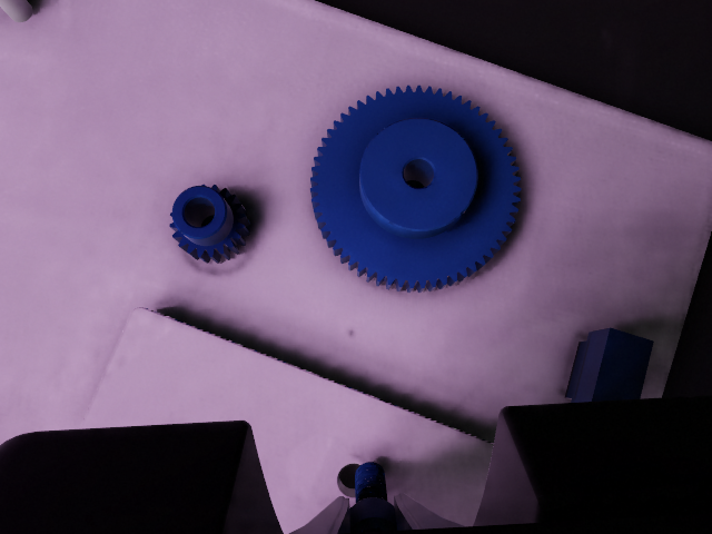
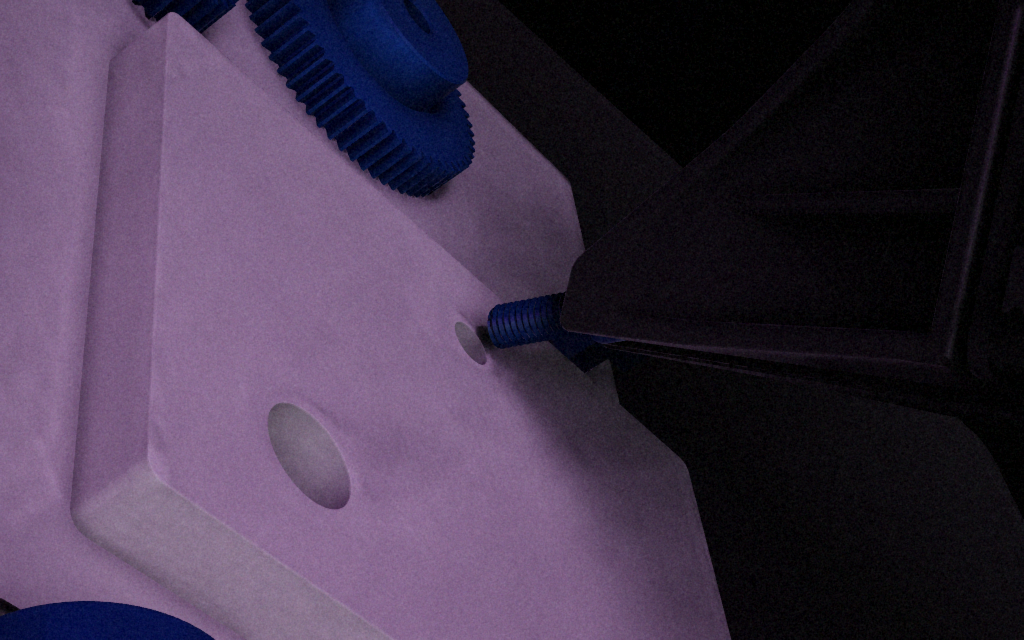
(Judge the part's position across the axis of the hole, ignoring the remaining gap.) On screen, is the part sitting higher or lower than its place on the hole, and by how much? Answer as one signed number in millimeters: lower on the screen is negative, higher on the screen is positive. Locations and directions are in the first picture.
+2.2 mm

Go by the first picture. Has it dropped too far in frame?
No

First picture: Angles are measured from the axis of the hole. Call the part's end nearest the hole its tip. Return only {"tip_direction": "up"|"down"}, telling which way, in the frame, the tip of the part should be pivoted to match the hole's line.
{"tip_direction": "down"}

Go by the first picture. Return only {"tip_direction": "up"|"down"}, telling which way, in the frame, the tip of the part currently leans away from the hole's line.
{"tip_direction": "up"}

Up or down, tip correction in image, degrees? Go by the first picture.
Down 23°

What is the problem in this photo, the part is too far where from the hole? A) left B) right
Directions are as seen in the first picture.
B
